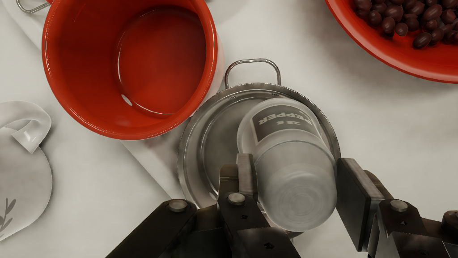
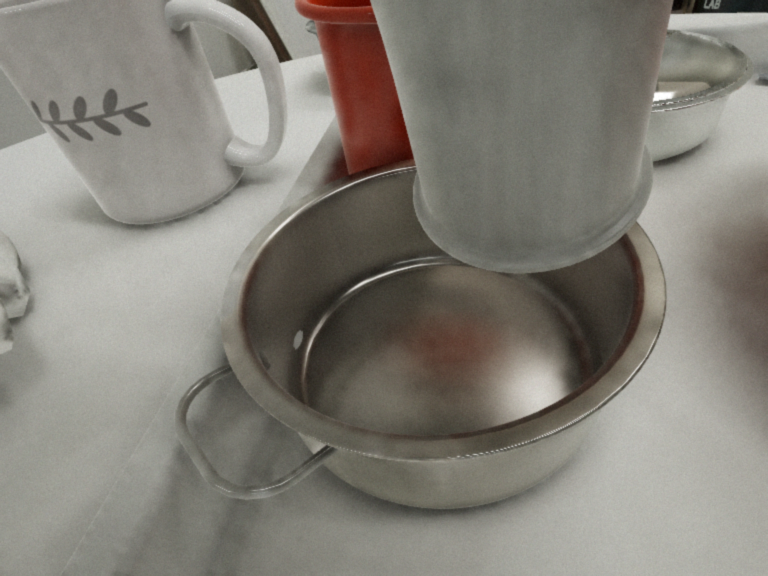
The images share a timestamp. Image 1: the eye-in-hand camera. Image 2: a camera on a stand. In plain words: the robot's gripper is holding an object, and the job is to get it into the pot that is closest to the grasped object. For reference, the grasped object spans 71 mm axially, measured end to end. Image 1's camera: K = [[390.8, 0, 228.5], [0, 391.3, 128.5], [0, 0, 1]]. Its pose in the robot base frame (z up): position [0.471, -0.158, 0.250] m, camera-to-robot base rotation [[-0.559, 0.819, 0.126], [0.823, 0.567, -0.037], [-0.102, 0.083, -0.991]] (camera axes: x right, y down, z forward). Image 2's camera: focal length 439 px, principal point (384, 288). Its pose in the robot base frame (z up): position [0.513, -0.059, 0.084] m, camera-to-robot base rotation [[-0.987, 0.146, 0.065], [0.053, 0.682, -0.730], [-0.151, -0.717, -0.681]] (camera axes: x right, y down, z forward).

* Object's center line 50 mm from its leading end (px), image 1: (292, 178)
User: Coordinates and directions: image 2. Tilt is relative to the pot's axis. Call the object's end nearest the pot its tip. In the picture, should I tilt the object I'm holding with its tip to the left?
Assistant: Yes
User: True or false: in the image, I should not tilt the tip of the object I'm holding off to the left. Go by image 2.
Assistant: False
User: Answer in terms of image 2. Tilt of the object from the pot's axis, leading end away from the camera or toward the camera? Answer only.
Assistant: Away
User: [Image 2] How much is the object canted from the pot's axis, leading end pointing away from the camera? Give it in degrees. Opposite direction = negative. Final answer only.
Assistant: 15
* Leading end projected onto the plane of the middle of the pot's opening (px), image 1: (277, 134)
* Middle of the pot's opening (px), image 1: (257, 165)
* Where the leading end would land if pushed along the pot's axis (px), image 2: (519, 241)
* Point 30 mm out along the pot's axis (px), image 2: (412, 136)
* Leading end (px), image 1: (278, 137)
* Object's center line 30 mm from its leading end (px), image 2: (517, 45)
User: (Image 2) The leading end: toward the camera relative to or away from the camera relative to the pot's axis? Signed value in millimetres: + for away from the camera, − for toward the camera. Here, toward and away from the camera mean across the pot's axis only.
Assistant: 4.6
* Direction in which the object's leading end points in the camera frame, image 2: [0.29, 0.51, 0.81]
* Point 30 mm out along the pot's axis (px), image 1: (256, 175)
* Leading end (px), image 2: (523, 182)
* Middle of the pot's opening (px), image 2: (426, 256)
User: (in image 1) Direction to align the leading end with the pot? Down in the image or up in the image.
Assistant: Down
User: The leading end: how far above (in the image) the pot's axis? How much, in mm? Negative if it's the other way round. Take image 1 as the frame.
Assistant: 18.4
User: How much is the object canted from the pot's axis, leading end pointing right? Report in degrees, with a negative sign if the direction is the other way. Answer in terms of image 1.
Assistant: -6
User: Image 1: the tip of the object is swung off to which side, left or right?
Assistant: left
